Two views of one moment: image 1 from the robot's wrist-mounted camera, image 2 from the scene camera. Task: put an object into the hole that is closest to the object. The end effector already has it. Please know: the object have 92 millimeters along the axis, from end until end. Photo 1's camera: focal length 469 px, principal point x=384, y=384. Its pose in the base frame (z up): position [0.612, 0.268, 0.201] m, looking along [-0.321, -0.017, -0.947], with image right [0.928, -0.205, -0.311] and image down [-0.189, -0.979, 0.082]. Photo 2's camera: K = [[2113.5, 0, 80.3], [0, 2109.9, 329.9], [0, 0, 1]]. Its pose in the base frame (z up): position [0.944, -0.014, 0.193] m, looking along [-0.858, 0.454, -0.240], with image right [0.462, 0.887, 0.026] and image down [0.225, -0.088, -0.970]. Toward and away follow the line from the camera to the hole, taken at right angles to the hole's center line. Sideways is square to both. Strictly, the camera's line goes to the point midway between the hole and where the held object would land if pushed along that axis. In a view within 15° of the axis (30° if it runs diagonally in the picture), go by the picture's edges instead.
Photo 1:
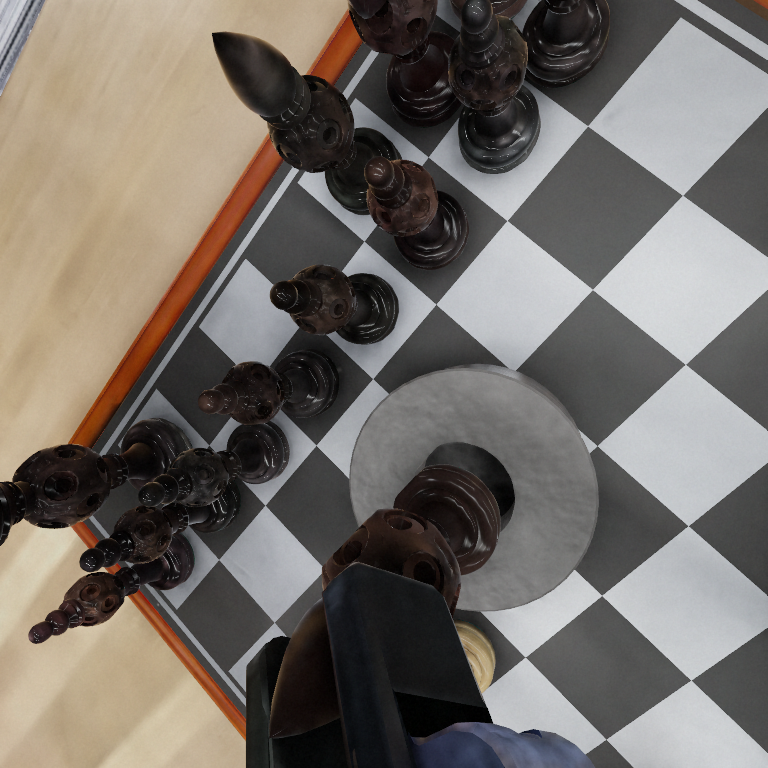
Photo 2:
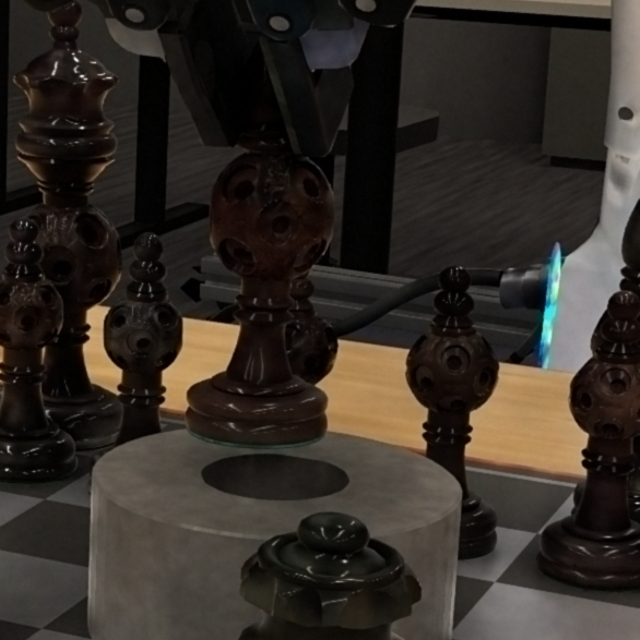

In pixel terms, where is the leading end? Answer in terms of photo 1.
x=450, y=514
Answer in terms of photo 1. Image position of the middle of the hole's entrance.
x=463, y=492
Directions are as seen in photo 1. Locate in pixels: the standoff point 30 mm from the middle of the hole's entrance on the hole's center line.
x=445, y=527
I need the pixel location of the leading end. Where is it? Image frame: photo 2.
x=254, y=433
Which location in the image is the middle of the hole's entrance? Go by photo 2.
x=275, y=476
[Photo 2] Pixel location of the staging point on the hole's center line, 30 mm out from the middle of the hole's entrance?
x=282, y=341
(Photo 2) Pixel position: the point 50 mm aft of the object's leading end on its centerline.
x=269, y=201
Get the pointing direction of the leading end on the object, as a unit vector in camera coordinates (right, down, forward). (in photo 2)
[-0.05, 0.98, 0.17]
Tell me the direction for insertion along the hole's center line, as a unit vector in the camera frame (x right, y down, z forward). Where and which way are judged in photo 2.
[-0.03, 0.97, 0.24]
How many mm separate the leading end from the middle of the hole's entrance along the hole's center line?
9.2 mm
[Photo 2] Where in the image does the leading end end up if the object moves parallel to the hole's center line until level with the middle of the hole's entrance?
x=252, y=474
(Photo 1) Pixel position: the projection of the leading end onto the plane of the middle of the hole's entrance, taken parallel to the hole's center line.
x=455, y=504
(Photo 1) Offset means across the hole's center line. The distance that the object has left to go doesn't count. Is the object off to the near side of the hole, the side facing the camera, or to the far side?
far
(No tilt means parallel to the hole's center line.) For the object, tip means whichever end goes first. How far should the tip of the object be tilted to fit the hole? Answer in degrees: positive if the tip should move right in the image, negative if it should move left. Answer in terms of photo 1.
-4°
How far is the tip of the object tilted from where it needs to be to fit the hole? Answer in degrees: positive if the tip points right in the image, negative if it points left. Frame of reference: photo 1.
+4°
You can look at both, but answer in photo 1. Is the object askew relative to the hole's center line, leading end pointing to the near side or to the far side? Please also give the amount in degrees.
Far side, 1 degree
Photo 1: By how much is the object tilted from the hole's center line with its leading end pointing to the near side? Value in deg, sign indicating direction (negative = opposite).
-1
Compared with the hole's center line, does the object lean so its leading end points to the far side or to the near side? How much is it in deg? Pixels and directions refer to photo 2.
Near side, 4 degrees
